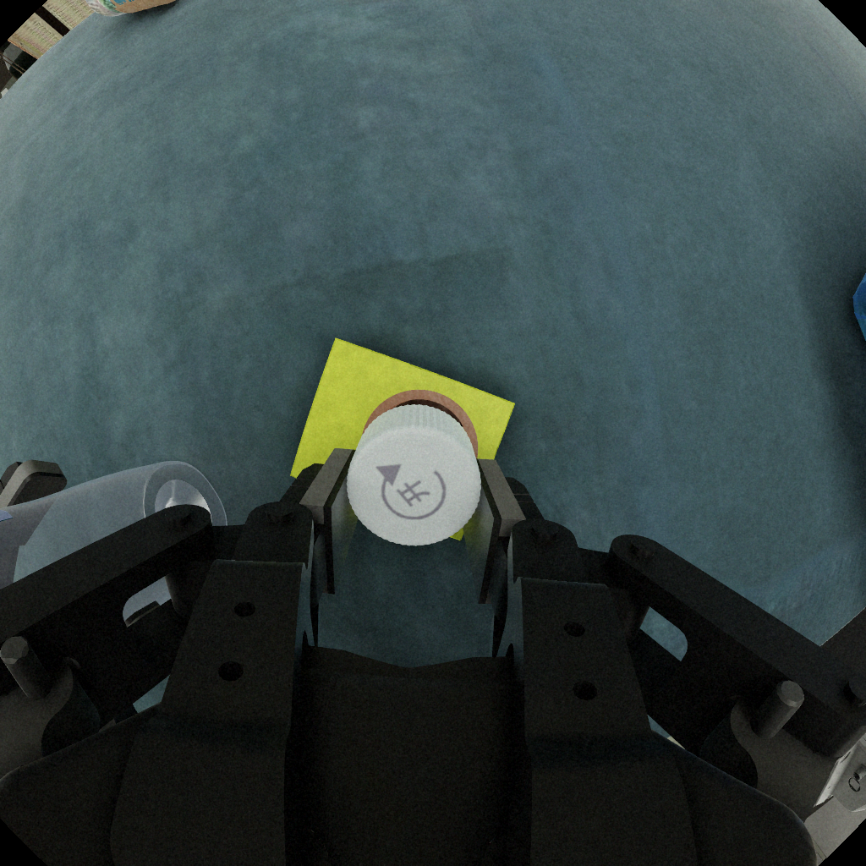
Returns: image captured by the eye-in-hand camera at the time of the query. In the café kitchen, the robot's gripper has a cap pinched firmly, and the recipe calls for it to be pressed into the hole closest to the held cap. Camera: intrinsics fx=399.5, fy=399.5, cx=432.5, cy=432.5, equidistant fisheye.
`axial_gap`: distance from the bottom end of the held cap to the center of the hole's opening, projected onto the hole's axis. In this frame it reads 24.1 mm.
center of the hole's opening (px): [418, 449]
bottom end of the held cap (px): [415, 460]
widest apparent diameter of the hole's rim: 99 px
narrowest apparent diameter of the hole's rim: 97 px
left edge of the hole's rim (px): [369, 448]
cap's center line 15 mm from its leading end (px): [413, 485]
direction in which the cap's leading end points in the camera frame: [-0.02, -0.32, 0.95]
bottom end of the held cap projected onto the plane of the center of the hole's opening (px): [420, 449]
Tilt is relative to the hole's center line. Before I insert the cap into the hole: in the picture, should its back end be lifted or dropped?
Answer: Lifted
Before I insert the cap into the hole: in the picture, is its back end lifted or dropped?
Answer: Dropped
